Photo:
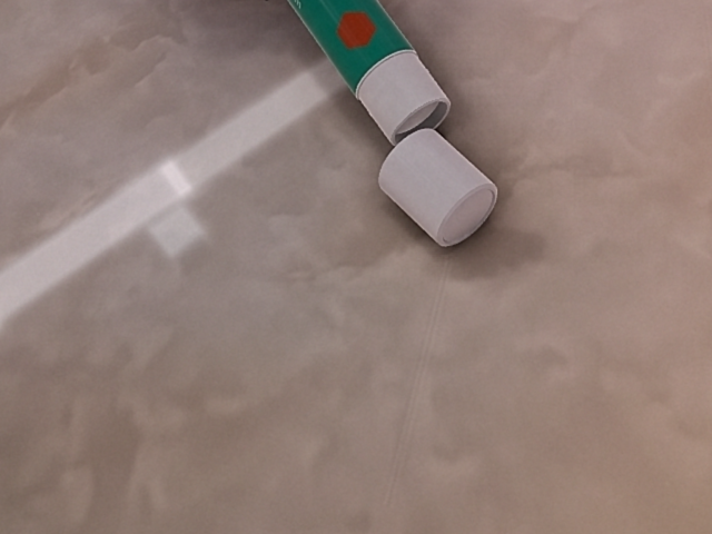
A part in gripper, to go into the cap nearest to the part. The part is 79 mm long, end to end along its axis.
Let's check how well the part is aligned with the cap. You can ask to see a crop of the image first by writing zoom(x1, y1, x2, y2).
zoom(230, 0, 540, 310)
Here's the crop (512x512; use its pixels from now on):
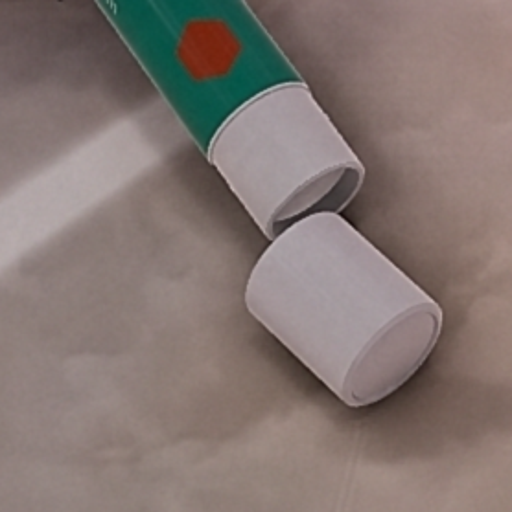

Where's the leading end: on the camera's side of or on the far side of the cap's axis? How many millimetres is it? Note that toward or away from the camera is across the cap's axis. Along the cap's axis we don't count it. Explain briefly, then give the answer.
Leading end at [316, 204], cap at [296, 265]
Gap along the axis ≈ 5.7 mm
Pushed straight in, it lands at [340, 226]
Its miss has a component of 6.6 px away from the camera
Scale that way ≈ 3.23 px/mm
Offset = 6.6 / 3.23 = 2.0 mm
So: Far side, 2.0 mm

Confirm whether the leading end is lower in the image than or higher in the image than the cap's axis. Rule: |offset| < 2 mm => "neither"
Higher

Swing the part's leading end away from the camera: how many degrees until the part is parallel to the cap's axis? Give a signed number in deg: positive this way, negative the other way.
-8

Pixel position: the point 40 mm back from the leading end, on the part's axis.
[179, 16]

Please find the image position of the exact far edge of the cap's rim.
[318, 284]

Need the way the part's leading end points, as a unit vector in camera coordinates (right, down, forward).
[0.53, 0.80, -0.28]

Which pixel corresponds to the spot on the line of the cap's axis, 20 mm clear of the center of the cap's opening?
[214, 189]

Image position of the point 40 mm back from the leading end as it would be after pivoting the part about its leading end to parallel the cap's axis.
[159, 64]
